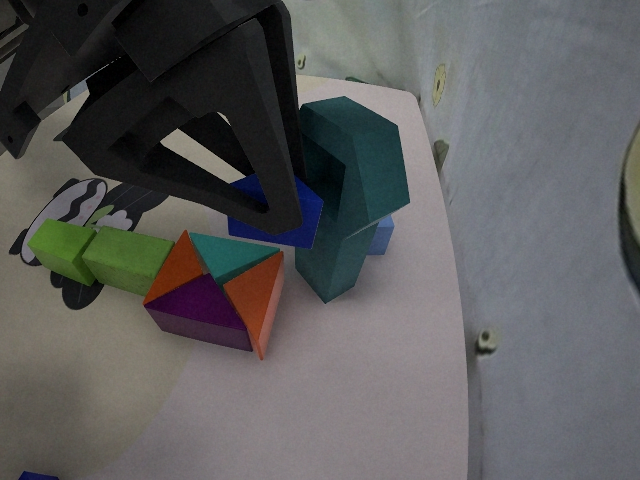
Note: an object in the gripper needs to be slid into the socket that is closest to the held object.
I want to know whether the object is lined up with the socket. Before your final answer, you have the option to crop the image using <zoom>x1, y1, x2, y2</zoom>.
<zoom>180, 110, 400, 330</zoom>
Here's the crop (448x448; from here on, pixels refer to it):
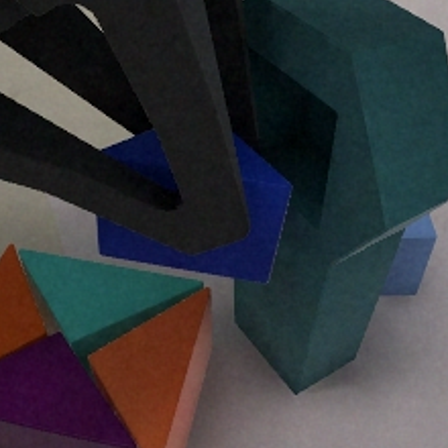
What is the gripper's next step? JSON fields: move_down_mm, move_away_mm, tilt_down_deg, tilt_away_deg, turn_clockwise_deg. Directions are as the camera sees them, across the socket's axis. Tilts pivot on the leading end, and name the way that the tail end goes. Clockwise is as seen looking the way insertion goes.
{"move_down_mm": -7.9, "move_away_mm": -8.0, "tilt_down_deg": -1, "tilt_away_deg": 6, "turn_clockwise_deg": -5}
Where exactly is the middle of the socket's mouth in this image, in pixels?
(283,138)
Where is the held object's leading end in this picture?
(239,196)
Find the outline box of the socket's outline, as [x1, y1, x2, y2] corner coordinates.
[242, 45, 338, 231]
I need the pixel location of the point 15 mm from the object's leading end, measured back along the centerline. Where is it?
(180,224)
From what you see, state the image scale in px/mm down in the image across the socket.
4.9
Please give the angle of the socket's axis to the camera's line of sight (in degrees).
59
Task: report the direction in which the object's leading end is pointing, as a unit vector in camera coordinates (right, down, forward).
[0.74, -0.41, 0.53]
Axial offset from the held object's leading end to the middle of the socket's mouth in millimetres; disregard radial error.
10.4 mm
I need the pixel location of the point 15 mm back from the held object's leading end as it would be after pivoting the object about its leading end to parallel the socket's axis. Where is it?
(176,223)
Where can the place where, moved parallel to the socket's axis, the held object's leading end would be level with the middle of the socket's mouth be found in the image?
(279,180)
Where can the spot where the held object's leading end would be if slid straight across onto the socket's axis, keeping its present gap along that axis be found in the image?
(241,154)
